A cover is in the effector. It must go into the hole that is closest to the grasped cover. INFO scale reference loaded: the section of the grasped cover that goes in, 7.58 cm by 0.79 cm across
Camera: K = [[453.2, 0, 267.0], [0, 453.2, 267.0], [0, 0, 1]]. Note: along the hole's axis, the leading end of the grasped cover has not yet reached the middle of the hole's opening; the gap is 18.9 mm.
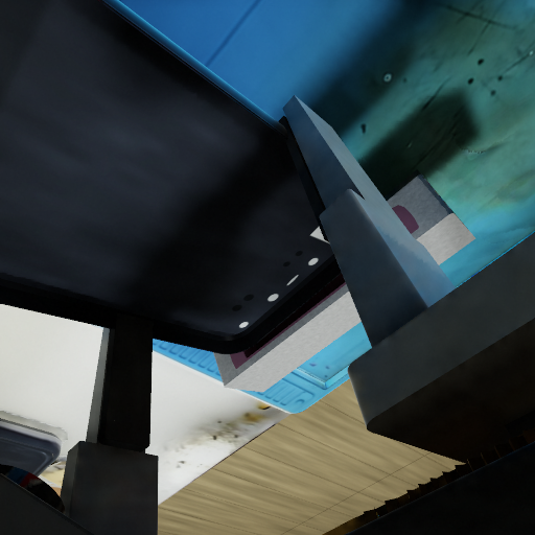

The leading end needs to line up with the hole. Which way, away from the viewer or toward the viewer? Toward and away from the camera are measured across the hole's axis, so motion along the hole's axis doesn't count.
away
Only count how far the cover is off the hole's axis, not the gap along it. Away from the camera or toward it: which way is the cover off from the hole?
toward
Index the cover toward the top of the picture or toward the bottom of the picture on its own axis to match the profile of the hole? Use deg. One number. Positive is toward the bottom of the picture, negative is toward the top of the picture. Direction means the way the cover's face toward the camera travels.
-0.6
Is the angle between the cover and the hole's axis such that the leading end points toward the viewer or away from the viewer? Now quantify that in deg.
5.5° toward
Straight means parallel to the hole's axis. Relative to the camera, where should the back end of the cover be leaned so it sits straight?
Toward the camera
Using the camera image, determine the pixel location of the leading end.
(309, 289)
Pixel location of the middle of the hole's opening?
(311, 292)
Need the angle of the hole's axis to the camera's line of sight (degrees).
36.6
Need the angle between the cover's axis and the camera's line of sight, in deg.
42.5
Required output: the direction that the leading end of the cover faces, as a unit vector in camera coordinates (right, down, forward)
[0.69, 0.30, 0.66]
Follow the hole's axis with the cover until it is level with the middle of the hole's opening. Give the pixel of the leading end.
(337, 302)
